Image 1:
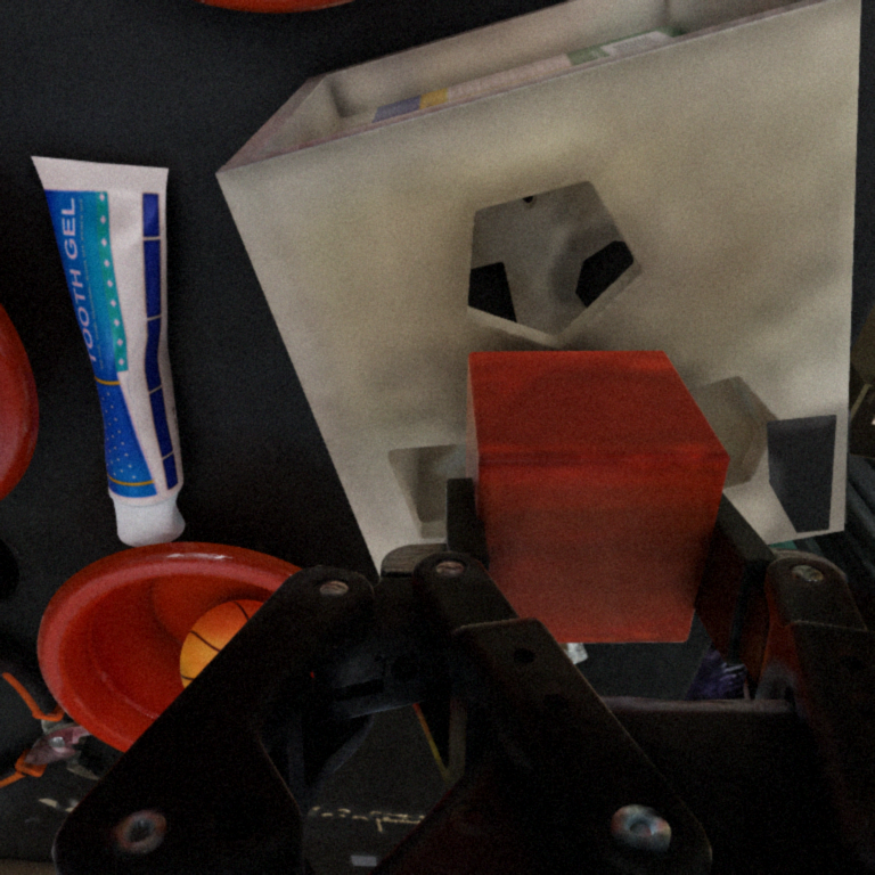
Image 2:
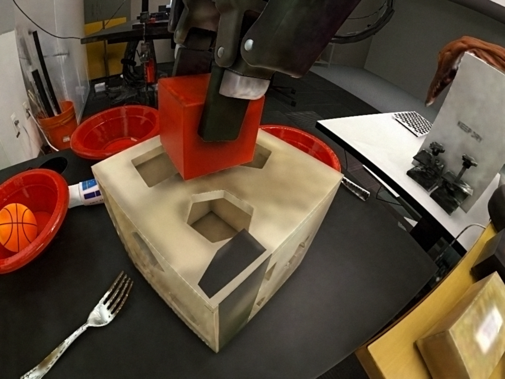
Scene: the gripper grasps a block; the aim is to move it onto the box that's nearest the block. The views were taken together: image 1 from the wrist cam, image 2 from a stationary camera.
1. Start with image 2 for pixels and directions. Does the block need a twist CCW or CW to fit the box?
It needs a 15° twist CCW.
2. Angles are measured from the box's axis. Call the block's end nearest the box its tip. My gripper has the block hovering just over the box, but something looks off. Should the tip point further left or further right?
Further right.
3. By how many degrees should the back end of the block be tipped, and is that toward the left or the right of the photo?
2°, toward the left.
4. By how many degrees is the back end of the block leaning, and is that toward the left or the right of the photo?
2°, toward the right.
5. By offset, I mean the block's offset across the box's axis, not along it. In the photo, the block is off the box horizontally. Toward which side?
The left side
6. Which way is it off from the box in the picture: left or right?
Left
